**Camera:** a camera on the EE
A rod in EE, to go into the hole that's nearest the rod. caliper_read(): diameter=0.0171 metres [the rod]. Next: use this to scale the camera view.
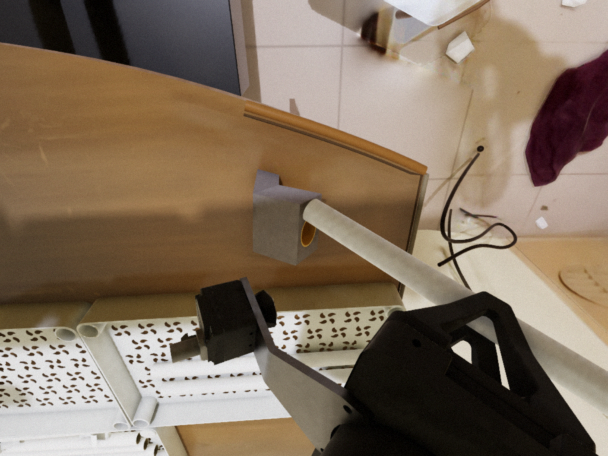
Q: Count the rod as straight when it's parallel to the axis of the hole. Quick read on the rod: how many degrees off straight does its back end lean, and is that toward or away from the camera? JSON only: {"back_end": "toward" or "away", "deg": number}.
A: {"back_end": "toward", "deg": 3}
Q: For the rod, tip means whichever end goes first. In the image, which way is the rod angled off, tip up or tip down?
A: Tip up
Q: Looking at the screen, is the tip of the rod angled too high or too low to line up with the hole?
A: Too high
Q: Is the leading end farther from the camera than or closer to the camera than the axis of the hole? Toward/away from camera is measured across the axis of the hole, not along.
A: Closer
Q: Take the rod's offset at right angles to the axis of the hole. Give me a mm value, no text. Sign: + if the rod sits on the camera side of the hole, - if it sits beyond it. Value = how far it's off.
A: 13.5
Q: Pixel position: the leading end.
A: [311, 209]
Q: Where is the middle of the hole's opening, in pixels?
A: [308, 231]
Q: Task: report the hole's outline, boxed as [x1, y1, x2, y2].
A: [301, 217, 315, 245]
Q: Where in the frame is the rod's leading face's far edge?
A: [316, 211]
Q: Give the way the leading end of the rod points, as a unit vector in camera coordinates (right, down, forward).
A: [-0.74, -0.49, 0.45]
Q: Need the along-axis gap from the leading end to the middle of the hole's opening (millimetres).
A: 3.8 mm
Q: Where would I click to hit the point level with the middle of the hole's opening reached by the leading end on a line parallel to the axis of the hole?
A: [306, 208]
